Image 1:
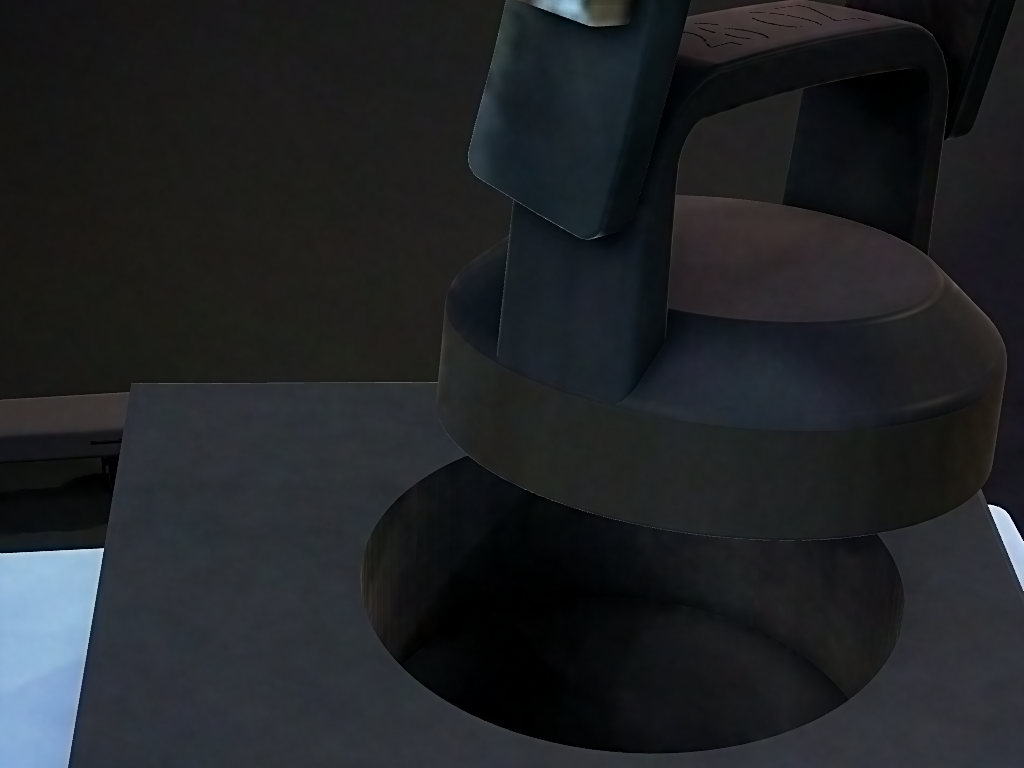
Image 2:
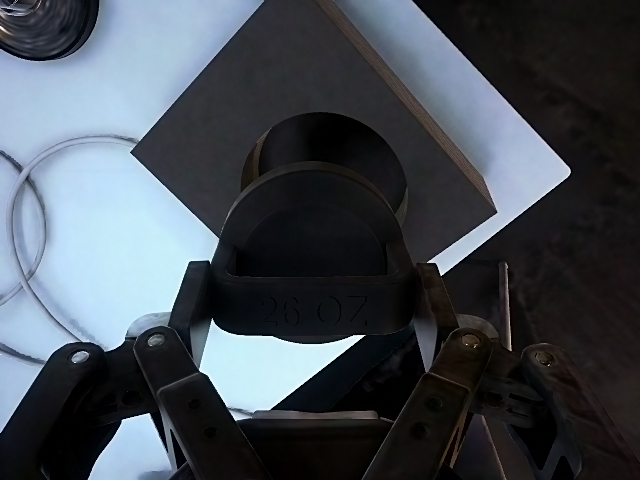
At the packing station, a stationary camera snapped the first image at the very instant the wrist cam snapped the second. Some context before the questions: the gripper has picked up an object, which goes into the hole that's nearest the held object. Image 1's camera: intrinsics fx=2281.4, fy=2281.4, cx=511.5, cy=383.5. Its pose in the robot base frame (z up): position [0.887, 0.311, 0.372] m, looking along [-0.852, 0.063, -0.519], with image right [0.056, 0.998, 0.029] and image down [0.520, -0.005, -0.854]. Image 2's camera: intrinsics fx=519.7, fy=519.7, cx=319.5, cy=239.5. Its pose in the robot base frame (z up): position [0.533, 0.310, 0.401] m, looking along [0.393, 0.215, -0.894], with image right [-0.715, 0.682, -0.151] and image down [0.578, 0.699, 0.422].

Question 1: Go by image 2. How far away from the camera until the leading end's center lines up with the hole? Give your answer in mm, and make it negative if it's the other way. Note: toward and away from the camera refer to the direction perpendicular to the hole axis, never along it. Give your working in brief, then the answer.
Image 2: leading end at (311, 248), hole at (322, 197)
Image 1: leading end at (712, 425), hole at (631, 575)
Let g be the gap along the axis, d the offset away from image 2's camera, and s the offset to the right in image 2
s ≈ 4.0 mm
In image 2 it looks 22.0 mm out along the axis: 0.38 g + 0.93 d - 0.02 s = 22.0
In image 1 it looks 21.3 mm out along the axis: 0.81 g - 0.48 d + 0.33 s = 21.3
Solving: g = 31.2 mm, d = 11.0 mm
=> -11.0
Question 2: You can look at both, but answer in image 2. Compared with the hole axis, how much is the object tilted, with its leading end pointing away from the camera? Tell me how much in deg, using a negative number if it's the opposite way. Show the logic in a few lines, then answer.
If it were straight, the object would be seen about 28° from end-on
It's seen about 21° from end-on
Its tail end leans 28 - 21 = 7° towards the camera, so its leading end points away from the camera
=> 7
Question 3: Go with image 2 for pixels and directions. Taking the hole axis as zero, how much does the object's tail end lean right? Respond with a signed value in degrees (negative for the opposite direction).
8
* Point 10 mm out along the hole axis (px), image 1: (635, 519)
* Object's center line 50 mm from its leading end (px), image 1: (753, 67)
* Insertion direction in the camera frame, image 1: [-0.03, 0.85, 0.52]
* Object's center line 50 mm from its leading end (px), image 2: (312, 302)
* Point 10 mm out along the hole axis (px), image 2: (319, 205)
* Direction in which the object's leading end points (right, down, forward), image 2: [-0.02, -0.35, 0.94]
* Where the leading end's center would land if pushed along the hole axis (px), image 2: (322, 220)
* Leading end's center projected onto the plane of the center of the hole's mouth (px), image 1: (695, 608)
